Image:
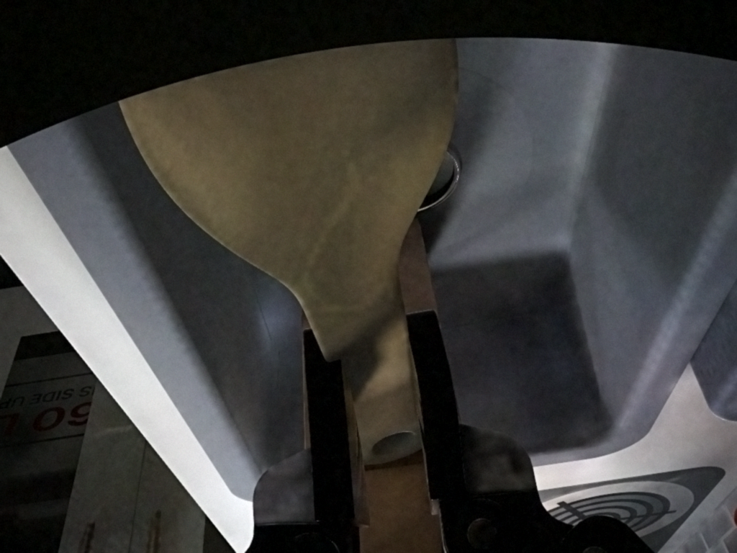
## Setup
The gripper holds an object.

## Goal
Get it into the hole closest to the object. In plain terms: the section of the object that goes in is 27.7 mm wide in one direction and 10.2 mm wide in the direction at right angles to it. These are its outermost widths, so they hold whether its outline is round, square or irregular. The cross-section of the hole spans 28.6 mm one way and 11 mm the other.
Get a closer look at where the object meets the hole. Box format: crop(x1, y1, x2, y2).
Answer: crop(220, 203, 570, 553)
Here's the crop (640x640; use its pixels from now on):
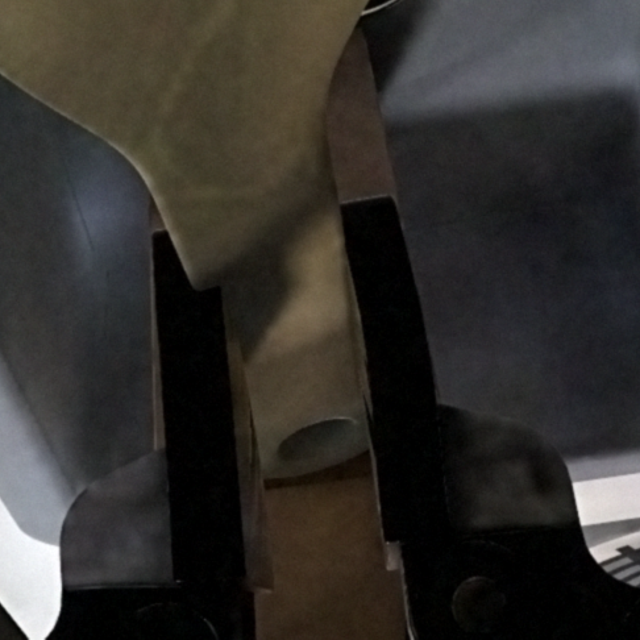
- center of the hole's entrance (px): (298, 453)
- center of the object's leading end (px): (318, 440)
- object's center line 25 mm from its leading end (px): (303, 383)
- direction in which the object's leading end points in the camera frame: [0.12, 0.56, 0.82]
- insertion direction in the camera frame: [0.09, 0.65, 0.76]
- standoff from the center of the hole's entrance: 4.0 mm
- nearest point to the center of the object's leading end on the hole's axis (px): (296, 443)
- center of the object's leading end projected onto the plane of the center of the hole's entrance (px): (319, 451)
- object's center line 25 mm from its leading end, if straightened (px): (308, 365)
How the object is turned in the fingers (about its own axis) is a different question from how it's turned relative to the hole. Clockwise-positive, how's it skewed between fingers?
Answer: -9.9°
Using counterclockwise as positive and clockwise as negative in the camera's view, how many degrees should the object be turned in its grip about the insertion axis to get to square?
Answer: -9.9°
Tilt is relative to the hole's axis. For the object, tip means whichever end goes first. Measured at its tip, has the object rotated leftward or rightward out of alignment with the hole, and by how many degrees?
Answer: Rightward, 2.8°
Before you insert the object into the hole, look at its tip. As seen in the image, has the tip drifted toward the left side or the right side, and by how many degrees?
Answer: The right side, 2.8 degrees
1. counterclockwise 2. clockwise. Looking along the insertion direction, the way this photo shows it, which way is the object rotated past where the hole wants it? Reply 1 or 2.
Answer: 1
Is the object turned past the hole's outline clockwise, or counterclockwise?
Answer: counterclockwise
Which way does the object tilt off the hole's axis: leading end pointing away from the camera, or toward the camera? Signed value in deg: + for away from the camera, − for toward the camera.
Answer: 6.1
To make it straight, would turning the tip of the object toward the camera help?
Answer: Yes
